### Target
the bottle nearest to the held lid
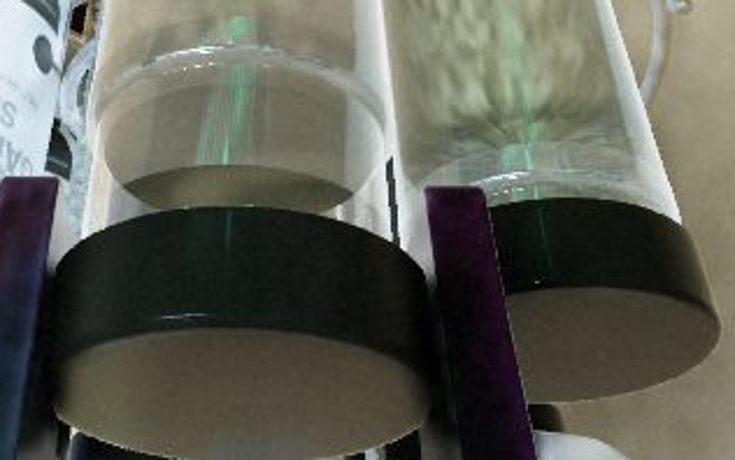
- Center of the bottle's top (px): [238, 162]
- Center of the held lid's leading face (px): [240, 295]
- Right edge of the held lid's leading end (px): [427, 301]
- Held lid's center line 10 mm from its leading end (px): [238, 383]
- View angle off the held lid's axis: 67 degrees
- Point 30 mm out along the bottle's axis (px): [232, 394]
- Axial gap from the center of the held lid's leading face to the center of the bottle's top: 19.5 mm
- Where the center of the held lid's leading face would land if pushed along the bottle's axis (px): [243, 153]
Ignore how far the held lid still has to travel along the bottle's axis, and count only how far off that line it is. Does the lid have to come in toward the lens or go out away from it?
out
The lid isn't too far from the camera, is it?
No, it isn't.
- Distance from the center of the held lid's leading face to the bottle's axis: 2.3 mm
